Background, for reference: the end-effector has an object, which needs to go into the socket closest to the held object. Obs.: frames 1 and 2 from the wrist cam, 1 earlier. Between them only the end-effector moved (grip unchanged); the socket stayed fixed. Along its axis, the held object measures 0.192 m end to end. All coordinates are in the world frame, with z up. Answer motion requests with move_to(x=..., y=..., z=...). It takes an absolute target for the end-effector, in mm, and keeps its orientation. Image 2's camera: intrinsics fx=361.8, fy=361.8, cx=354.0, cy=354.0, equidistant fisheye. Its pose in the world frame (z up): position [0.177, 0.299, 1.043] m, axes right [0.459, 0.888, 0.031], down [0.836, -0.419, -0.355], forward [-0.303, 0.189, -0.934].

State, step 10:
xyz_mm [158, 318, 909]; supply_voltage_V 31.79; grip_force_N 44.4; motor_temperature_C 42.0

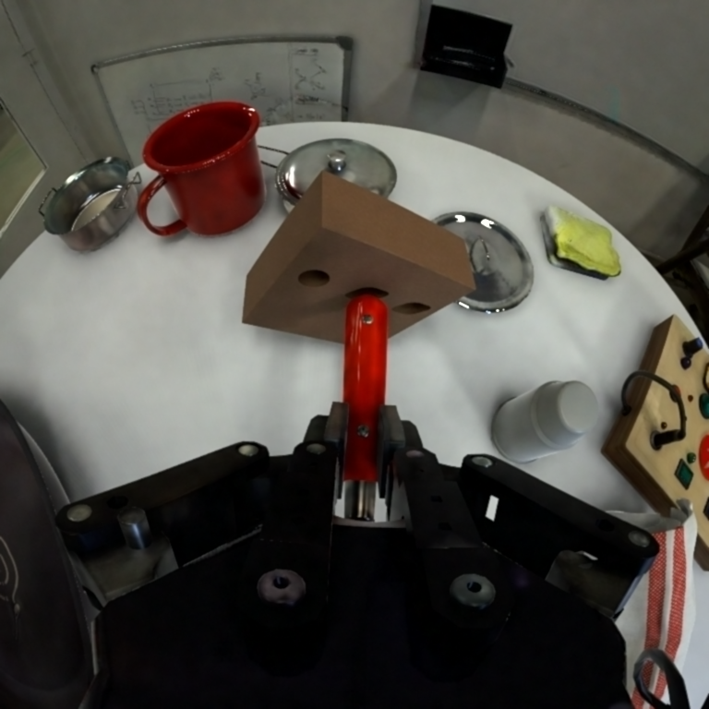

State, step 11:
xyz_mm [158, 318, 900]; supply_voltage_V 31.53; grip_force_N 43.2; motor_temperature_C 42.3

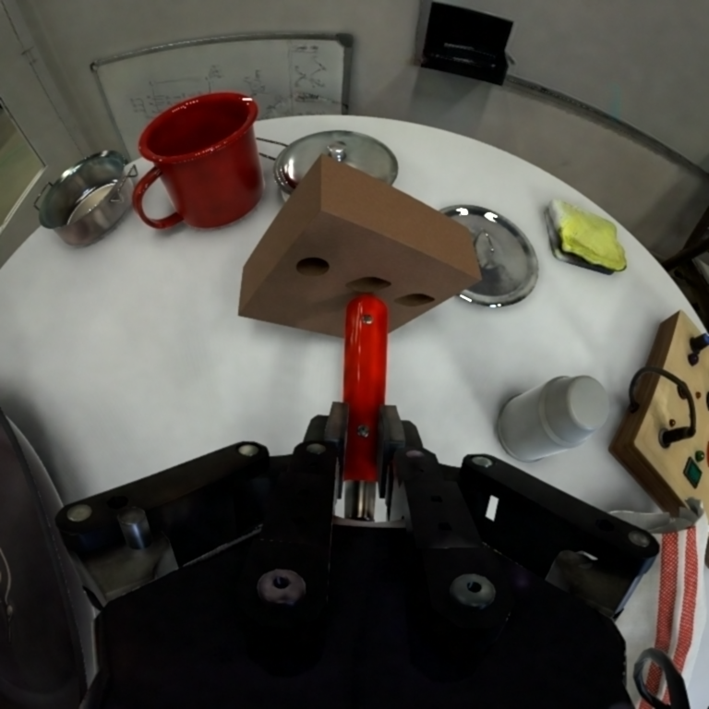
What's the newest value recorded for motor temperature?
42.3 C

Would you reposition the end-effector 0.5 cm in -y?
move_to(x=158, y=313, z=900)
